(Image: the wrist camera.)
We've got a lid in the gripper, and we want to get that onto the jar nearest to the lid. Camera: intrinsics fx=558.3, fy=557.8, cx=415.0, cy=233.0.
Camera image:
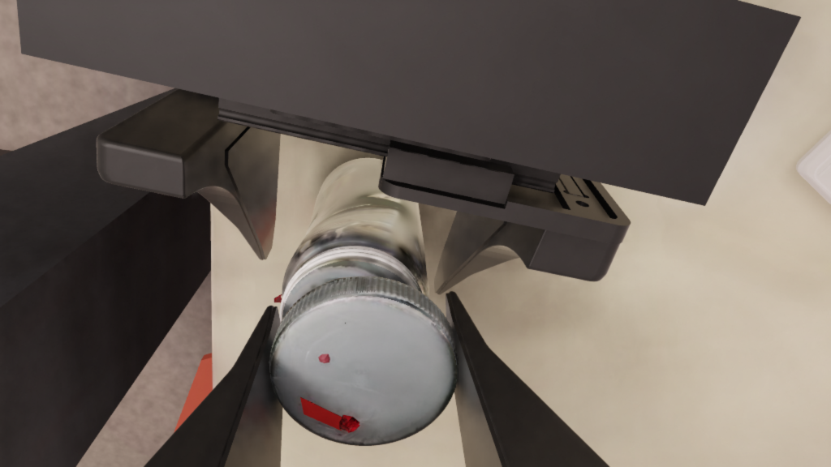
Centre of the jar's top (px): (352, 323)
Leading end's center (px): (366, 353)
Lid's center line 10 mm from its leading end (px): (364, 375)
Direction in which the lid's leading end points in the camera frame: [-0.03, -0.41, 0.91]
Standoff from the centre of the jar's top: 14 mm
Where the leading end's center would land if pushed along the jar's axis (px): (368, 327)

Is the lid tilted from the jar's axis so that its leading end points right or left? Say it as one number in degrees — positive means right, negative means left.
0

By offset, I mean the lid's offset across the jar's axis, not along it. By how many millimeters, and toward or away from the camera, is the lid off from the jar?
1 mm away from the camera.

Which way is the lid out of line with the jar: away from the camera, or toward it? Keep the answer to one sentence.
It is out of line away from the camera.

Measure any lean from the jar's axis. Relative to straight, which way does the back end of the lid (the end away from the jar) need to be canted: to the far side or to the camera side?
Camera side

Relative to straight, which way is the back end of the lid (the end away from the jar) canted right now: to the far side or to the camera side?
Far side
